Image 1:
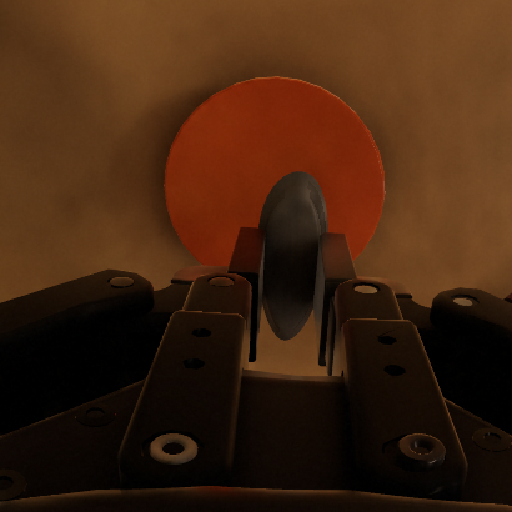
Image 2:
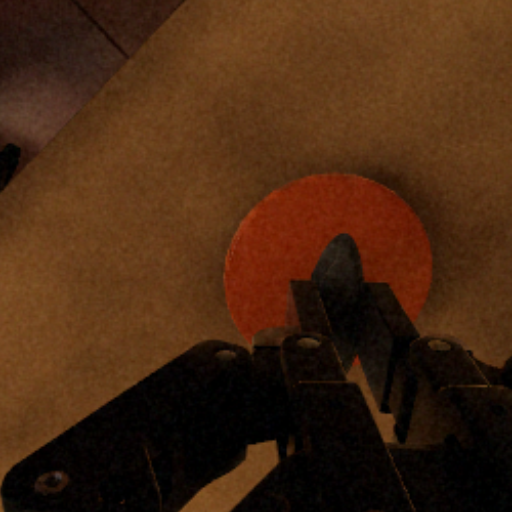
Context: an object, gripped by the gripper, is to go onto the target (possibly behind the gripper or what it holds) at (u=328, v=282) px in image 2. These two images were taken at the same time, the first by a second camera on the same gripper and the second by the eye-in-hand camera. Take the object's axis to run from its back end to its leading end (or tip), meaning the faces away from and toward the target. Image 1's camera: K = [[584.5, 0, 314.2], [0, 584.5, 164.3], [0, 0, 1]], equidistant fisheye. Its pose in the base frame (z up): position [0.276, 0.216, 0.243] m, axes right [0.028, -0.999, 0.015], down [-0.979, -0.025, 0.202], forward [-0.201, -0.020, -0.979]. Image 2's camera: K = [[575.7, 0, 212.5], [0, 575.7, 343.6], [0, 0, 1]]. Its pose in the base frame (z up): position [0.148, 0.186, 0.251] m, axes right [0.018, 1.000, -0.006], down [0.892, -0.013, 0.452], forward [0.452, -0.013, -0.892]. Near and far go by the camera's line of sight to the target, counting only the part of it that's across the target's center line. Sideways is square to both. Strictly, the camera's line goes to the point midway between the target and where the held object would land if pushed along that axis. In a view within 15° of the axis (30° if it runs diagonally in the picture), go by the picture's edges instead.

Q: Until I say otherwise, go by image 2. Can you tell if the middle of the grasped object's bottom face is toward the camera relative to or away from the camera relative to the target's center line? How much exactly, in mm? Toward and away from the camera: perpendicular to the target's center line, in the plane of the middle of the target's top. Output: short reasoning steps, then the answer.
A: Image 2: leading end at (331, 316), target at (328, 282)
Image 1: leading end at (291, 260), target at (273, 190)
Let g be the gap along the axis, d the offset away from image 2's camera, and s the offset to the right in image 2
s ≈ -3.5 mm
In image 2 it looks 9.4 mm out along the axis: 0.4 g + 0.92 d + 0.02 s = 9.4
In image 1 it looks 17.6 mm out along the axis: 0.25 g - 0.77 d + 0.59 s = 17.6
Solving: g = 47.2 mm, d = -10.2 mm
So: 10.2 mm toward

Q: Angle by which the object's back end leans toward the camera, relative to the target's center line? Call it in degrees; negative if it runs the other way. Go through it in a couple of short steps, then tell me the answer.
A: If it were straight, the object would be seen about 27° from end-on
It's seen about 25° from end-on
Its back end leans 27 - 25 = 2° toward the camera, so its leading end points away from the camera
So: 2
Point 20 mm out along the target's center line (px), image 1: (269, 206)
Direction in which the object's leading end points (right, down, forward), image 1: [-0.02, -0.22, 0.97]
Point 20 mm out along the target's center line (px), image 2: (338, 303)
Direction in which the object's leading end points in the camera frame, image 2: [0.02, -0.43, 0.90]
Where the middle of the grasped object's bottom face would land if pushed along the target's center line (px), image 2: (309, 264)
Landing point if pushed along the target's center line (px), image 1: (294, 212)
